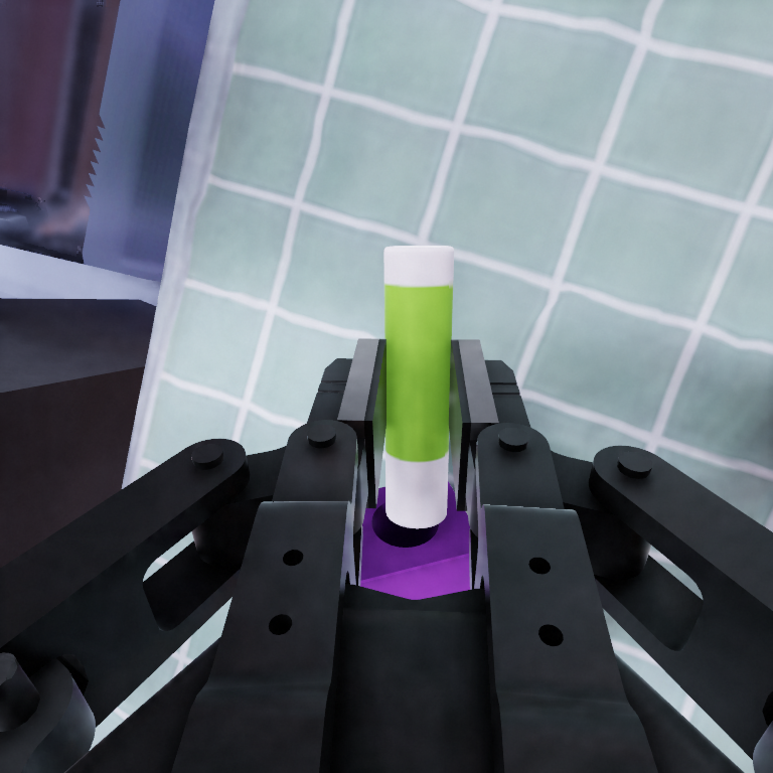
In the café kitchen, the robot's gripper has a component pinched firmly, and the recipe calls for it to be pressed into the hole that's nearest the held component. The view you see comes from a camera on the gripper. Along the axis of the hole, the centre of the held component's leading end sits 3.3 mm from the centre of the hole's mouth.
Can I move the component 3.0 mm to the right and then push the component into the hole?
No. That move goes the wrong way. Swing the component's back end 16° toward the viewer, pivoting on its leading end. Move the component 3.0 mm to the left. Then push it straight in.
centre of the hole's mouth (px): (405, 521)
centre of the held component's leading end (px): (416, 513)
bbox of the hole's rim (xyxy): [371, 497, 438, 547]
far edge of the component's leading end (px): (416, 499)
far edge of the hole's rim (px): (405, 497)
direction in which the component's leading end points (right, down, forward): [0.01, 0.96, 0.28]
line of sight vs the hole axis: 44°
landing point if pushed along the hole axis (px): (416, 522)
